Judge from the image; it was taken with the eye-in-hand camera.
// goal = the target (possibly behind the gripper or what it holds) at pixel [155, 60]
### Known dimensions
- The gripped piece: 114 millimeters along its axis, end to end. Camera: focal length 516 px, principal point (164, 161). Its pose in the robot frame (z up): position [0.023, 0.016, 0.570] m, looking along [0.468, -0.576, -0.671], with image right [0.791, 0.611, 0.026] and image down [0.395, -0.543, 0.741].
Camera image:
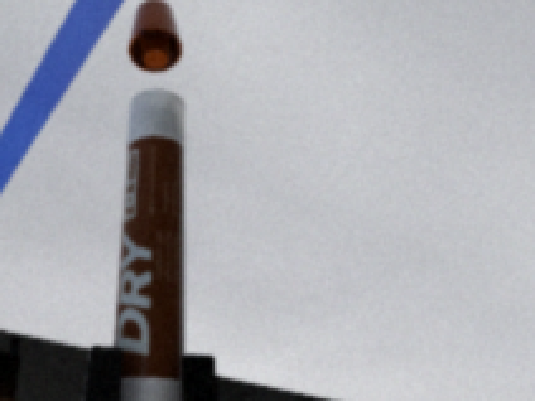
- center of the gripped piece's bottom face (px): (157, 106)
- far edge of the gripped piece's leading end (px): (157, 122)
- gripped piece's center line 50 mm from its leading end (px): (152, 256)
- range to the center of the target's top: 18.3 cm
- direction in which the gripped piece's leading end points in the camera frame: [0.02, -0.86, 0.51]
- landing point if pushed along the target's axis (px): (156, 59)
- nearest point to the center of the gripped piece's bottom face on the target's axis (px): (156, 106)
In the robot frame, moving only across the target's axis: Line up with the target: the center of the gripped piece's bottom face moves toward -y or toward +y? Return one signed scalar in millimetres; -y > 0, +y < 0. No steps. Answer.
0.2
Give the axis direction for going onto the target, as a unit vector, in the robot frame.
[0.00, 0.00, -1.00]
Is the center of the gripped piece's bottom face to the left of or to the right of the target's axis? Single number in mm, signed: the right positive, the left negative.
0.2
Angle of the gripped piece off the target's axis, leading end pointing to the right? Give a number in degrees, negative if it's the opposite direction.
3
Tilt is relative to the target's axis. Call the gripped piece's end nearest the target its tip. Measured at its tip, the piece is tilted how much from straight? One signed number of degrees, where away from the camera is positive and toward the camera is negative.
-11°
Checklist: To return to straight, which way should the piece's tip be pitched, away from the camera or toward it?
The tip should be pitched 11° away from the camera.
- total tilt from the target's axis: 11 deg
